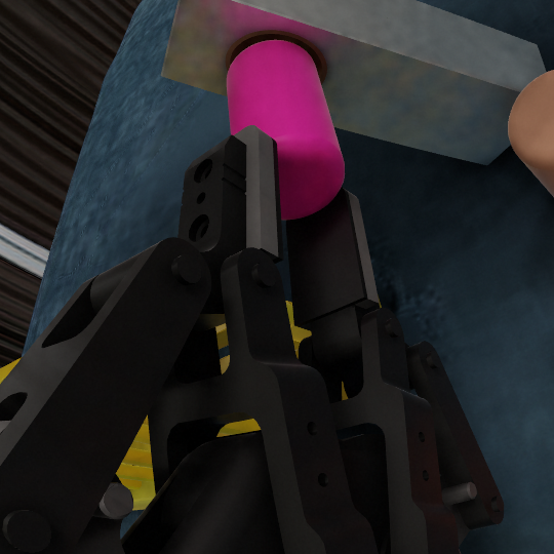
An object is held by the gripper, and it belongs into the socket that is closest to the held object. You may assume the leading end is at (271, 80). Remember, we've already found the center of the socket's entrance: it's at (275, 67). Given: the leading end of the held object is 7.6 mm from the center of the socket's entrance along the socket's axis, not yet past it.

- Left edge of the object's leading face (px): (226, 77)
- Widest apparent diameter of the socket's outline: 92 px
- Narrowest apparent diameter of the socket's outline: 62 px
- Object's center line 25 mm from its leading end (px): (283, 122)
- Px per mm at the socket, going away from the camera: 1.9
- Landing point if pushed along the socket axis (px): (274, 64)
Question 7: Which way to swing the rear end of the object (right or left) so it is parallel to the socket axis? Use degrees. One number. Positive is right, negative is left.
-12.6
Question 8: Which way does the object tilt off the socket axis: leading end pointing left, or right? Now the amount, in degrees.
12.6° left
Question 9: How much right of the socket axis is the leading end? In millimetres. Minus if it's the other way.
-0.6
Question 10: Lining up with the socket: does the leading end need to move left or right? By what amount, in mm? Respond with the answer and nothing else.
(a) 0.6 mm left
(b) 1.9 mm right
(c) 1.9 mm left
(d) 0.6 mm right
d
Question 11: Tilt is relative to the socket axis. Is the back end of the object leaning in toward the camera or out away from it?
toward
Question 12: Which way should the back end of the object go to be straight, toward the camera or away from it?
Away from the camera, by 18.2°.
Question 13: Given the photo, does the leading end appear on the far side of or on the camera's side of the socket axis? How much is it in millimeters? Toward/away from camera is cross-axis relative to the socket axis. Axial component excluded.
1.6 mm to the camera's side
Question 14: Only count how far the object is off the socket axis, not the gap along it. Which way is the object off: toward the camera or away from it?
Toward the camera, 1.6 mm.
